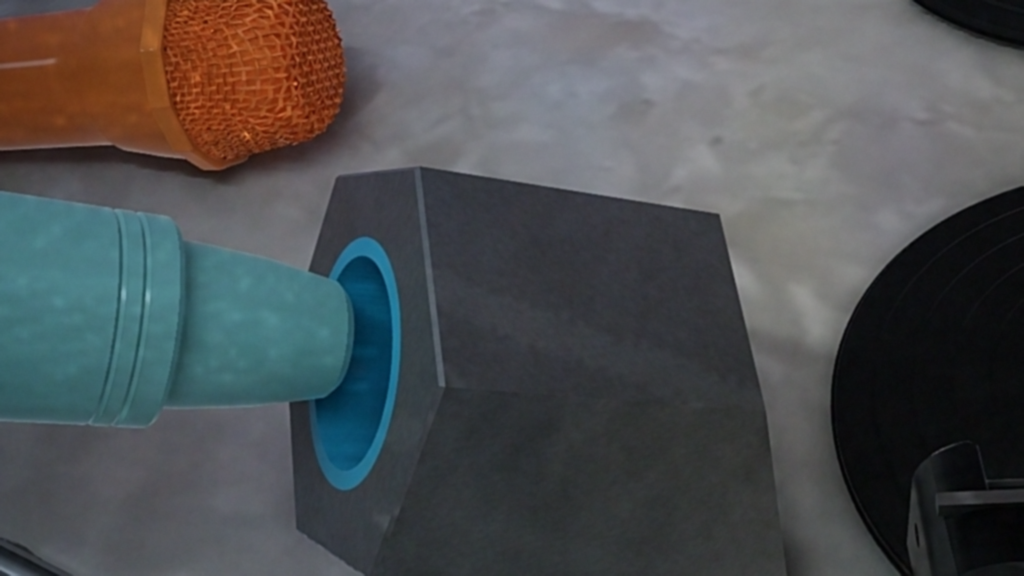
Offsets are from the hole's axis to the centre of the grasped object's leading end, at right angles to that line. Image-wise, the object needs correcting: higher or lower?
Lower
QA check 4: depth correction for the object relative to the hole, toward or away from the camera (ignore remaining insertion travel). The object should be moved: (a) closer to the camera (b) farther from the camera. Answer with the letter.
a
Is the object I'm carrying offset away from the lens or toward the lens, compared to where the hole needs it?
It's offset away from the lens.
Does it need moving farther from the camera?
No.
